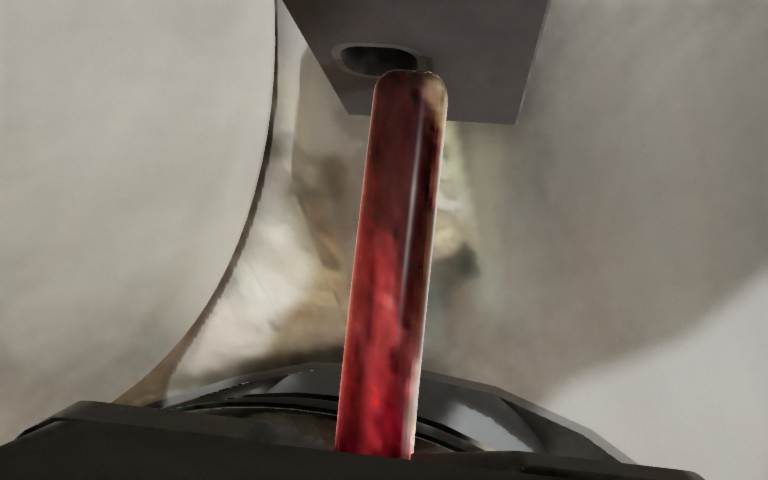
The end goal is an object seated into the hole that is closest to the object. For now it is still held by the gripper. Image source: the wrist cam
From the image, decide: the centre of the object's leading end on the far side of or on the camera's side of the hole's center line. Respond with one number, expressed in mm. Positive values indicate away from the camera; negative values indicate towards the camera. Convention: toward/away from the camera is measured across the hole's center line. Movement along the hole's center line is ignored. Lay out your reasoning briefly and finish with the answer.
Leading end at (413, 74), hole at (379, 62)
Gap along the axis ≈ 2.8 mm
Pushed straight in, it lands at (414, 62)
Its miss has a component of 4.2 px towards the camera
Scale that way ≈ 1.95 px/mm
Offset = 4.2 / 1.95 = 2.2 mm
Final answer: -2.2

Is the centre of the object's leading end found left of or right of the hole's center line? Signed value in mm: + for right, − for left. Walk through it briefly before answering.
Leading end at (413, 74), hole at (379, 62)
Gap along the axis ≈ 2.8 mm
Pushed straight in, it lands at (414, 62)
Its miss has a component of 34.7 px right
Scale that way ≈ 4.7 px/mm
Offset = 34.7 / 4.7 = 7.4 mm
Final answer: 7.4

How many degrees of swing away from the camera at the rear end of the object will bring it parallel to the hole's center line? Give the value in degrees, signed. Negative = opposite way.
-1
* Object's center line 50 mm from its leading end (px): (388, 312)
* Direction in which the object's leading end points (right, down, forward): [0.10, -0.99, 0.09]
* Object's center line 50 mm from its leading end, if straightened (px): (387, 312)
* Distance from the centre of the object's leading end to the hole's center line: 7.7 mm
